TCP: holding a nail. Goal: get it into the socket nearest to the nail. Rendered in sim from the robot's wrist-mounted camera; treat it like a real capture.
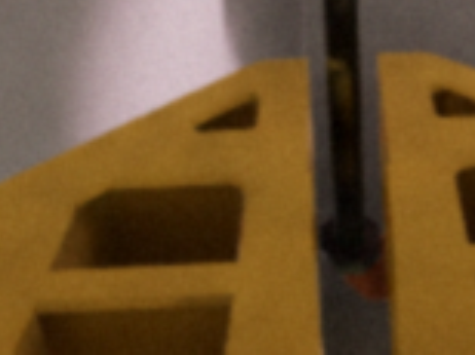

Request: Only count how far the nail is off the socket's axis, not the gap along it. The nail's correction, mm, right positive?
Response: 3 mm
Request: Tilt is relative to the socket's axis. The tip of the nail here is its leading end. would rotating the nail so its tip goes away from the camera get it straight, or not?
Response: yes
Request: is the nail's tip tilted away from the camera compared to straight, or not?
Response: no
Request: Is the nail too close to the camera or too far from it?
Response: Too close
